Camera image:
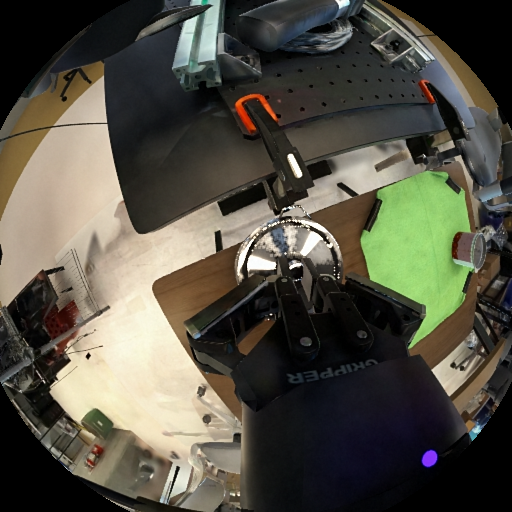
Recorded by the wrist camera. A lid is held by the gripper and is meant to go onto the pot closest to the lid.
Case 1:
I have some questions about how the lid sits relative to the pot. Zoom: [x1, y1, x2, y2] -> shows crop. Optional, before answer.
[200, 140, 410, 350]
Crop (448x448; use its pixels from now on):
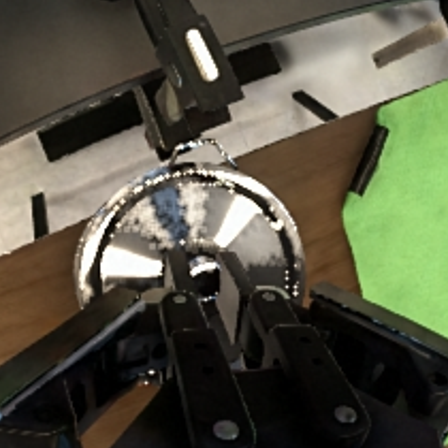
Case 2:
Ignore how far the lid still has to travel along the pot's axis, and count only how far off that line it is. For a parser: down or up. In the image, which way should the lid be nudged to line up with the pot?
down
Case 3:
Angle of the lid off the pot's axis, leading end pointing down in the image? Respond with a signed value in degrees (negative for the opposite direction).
11
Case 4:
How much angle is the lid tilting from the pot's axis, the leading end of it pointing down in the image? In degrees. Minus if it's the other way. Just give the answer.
11
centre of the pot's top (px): [169, 274]
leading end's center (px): [197, 277]
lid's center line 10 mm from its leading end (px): [202, 278]
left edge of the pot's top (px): [73, 274]
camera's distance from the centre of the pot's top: 21.8 cm
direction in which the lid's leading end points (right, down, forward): [0.01, 0.03, 1.00]
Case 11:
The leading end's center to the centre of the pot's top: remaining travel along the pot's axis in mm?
Hard to tell from nearly end-on: probably 27 to 50 mm. A look from the side would help.
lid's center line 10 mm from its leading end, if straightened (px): [201, 283]
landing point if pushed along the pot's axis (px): [183, 260]
